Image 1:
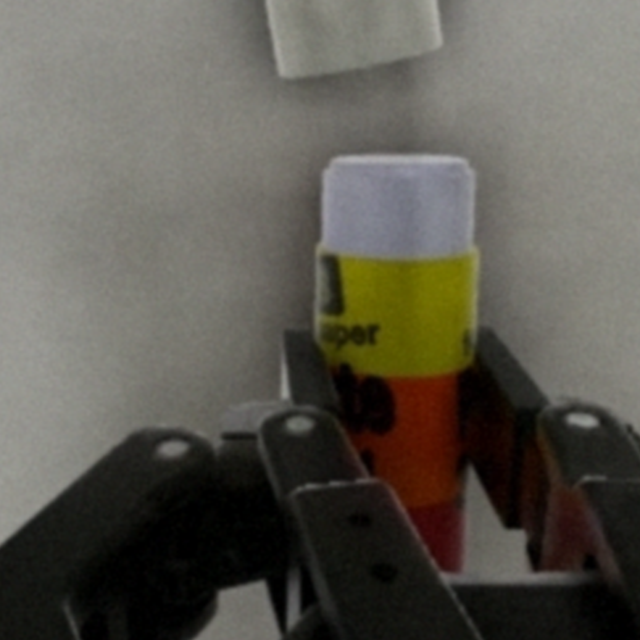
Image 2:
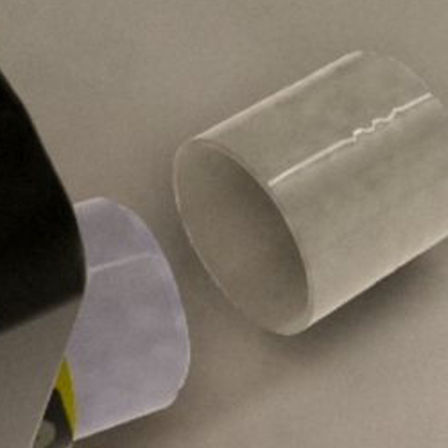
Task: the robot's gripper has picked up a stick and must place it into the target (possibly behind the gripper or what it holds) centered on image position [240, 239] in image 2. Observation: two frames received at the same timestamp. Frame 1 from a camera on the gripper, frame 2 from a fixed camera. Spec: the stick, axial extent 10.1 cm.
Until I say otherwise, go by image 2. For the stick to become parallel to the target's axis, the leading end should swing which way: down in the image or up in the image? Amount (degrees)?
Up, 12°

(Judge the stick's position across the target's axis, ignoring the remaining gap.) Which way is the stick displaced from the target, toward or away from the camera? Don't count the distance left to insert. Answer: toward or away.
toward

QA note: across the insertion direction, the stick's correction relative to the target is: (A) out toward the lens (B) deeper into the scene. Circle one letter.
B

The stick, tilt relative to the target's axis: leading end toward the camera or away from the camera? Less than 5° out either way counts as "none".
none

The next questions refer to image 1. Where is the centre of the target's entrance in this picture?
(359, 59)

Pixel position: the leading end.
(398, 158)

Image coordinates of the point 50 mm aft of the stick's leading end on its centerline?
(392, 422)

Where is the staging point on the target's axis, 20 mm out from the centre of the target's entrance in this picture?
(376, 167)

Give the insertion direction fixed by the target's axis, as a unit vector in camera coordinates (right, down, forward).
[-0.20, -0.94, -0.28]

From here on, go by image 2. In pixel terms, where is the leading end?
(145, 298)

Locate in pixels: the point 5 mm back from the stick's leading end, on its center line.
(107, 310)

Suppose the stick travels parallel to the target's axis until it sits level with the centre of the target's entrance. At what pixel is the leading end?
(258, 230)

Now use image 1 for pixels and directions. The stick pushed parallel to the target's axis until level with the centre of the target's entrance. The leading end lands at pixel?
(383, 57)

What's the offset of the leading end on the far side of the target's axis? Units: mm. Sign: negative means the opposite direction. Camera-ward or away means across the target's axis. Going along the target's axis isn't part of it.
-4

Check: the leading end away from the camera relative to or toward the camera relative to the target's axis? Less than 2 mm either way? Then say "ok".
Toward
